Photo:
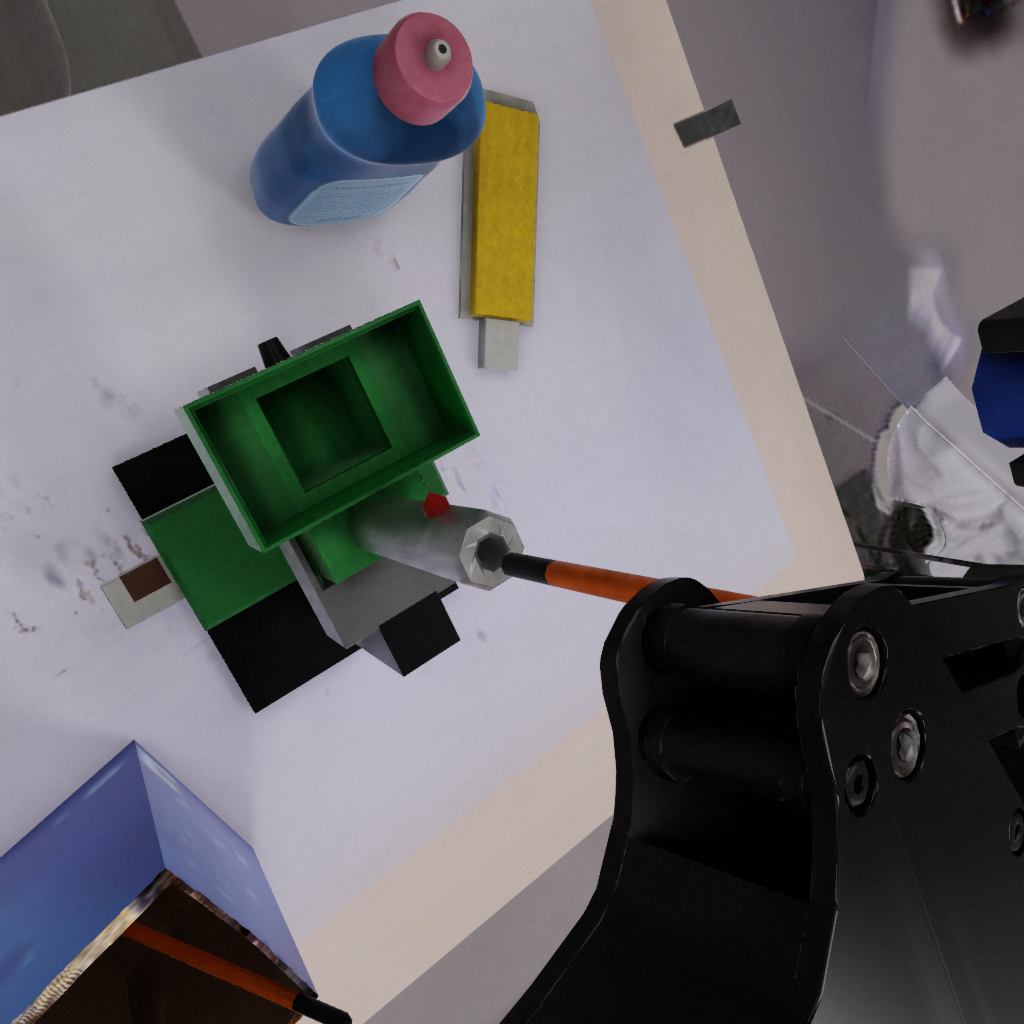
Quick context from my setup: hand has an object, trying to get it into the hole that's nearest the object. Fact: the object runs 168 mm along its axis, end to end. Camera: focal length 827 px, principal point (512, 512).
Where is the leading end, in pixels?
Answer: (506, 563)

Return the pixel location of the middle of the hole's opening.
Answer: (492, 552)

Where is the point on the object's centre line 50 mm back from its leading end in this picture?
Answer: (604, 583)

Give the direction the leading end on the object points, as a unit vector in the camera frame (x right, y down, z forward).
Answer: [-0.50, -0.05, 0.87]

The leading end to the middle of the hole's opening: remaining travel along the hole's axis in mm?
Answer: 5.8 mm

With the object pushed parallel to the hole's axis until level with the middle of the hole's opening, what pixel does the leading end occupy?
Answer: (498, 561)

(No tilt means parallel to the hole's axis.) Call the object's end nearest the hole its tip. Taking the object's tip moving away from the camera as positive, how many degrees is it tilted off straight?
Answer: -2°

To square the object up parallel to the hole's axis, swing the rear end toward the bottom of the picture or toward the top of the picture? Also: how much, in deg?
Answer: Down, 1°

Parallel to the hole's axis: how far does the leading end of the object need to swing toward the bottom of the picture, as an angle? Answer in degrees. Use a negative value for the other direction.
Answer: -1

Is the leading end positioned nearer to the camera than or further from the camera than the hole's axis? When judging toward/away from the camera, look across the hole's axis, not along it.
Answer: Further
